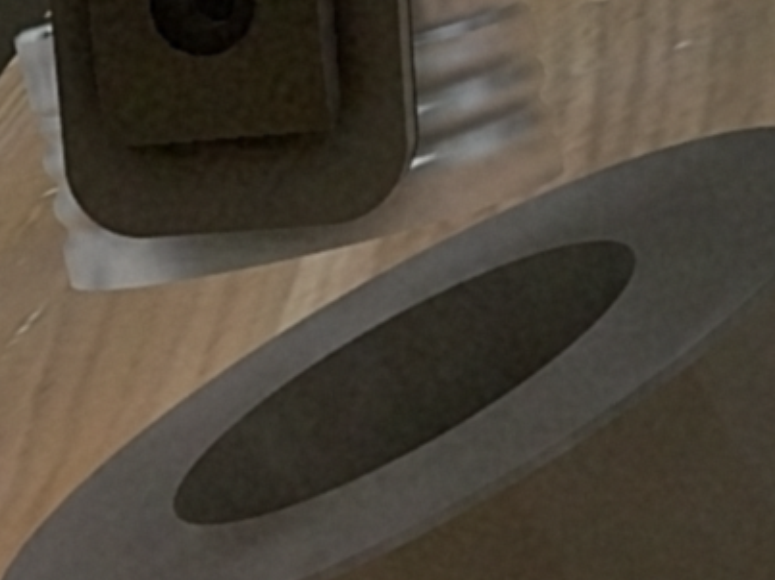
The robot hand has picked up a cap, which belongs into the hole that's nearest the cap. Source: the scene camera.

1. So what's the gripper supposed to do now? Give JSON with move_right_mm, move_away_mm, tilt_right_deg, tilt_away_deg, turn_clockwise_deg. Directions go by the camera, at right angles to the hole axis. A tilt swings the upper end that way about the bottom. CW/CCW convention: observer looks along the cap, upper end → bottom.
{"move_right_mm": -0.2, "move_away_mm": 0.2, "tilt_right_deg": -17, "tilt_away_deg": -5, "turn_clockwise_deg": 0}
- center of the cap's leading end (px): (314, 226)
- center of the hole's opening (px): (398, 380)
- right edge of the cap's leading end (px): (562, 167)
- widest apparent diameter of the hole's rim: 526 px
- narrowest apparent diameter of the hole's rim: 127 px
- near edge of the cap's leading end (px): (335, 249)
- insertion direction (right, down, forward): [0.52, 0.82, 0.25]
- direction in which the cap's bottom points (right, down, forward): [0.24, 0.95, 0.21]
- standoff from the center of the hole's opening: 12.8 mm
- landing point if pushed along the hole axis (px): (402, 379)
